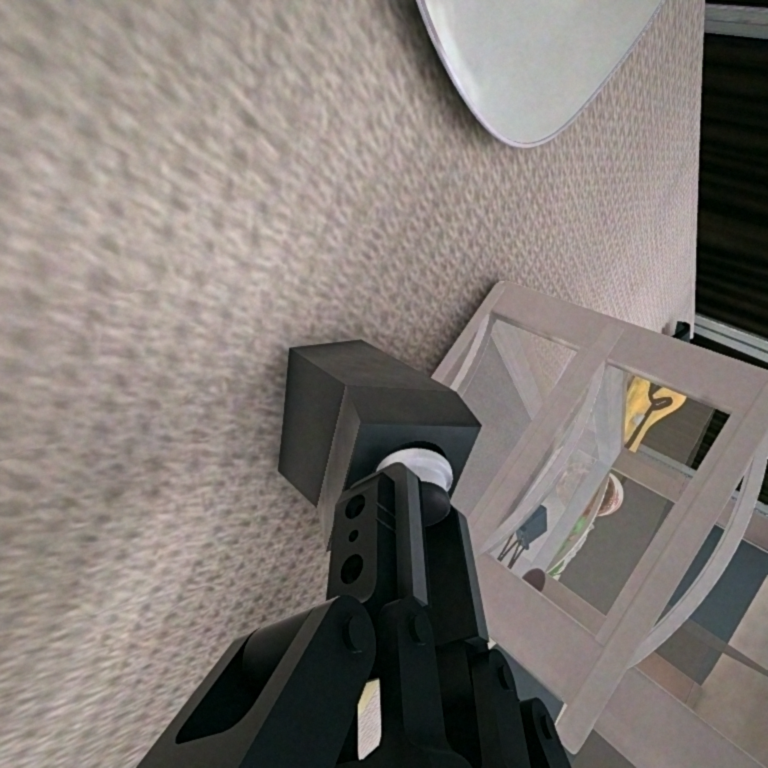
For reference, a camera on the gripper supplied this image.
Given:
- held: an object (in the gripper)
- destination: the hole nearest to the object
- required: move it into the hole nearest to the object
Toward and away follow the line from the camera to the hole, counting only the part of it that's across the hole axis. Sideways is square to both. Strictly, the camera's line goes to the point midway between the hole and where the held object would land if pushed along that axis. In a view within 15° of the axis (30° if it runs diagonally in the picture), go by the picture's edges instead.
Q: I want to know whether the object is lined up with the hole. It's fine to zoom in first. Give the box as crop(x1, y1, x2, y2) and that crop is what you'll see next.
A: crop(320, 380, 490, 550)
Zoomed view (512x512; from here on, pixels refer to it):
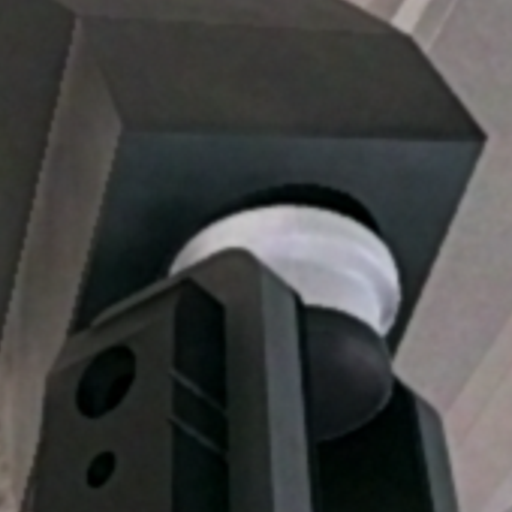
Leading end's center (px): (281, 278)
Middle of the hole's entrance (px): (269, 279)
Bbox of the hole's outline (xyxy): [152, 183, 382, 367]
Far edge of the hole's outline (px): (304, 350)
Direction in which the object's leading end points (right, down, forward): [-0.02, -0.64, 0.77]
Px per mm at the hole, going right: 9.5
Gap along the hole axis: 0.004 m
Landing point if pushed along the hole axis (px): (267, 249)

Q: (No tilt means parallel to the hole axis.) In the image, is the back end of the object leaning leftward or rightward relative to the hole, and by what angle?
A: Leftward, 17°

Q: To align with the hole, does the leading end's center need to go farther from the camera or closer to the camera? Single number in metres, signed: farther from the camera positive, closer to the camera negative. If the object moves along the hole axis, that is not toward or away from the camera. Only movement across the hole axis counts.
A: 0.004

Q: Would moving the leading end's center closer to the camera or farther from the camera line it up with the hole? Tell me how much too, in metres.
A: 0.004 m farther
